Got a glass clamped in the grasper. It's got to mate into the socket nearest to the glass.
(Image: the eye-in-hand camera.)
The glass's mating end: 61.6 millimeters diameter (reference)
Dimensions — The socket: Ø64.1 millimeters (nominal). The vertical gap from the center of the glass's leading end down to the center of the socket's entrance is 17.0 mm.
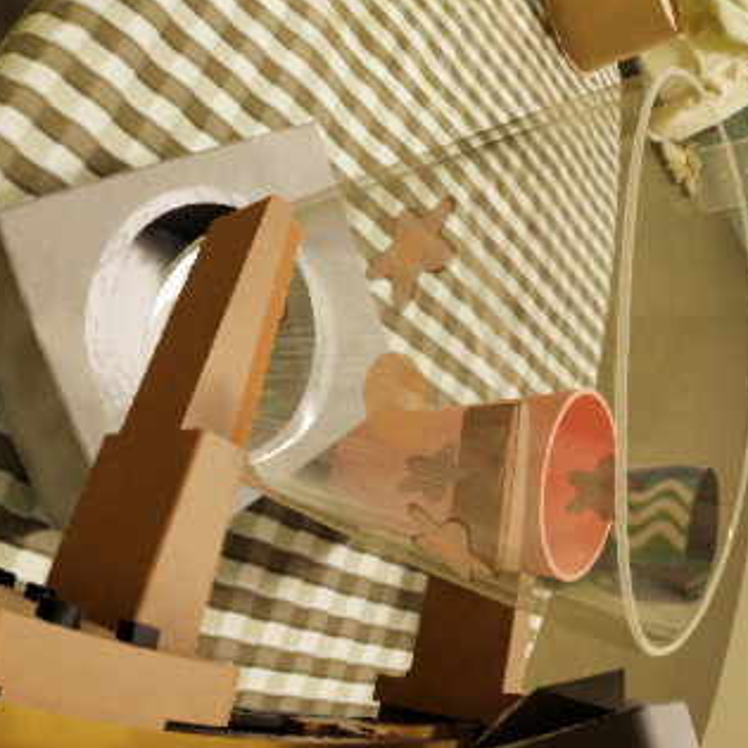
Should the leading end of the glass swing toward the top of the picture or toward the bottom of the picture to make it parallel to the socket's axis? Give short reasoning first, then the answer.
Leading end at (246, 348)
50 mm back along its center line: (430, 358)
If it were straight, that would be at (430, 339)
The difference has a component of 19.0 px toward the bottom of the picture
At about 6.01 px/mm, that's 19.0 / 6.01 = 3.2 mm
Its tail end leans asin(3.2 / 50) = 4° that way, so its leading end points toward the top of the picture
Answer: down

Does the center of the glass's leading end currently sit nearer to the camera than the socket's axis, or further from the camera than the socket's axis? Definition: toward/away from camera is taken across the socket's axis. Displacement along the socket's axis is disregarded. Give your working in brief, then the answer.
Leading end at (246, 348), socket at (220, 331)
Gap along the axis ≈ 17.0 mm
Pushed straight in, it lands at (202, 349)
Its miss has a component of 19.0 px nearer to the camera
Scale that way ≈ 3.38 px/mm
Offset = 19.0 / 3.38 = 5.6 mm
Answer: nearer
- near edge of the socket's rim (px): (101, 336)
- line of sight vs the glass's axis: 37°
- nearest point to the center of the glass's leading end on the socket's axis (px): (264, 328)
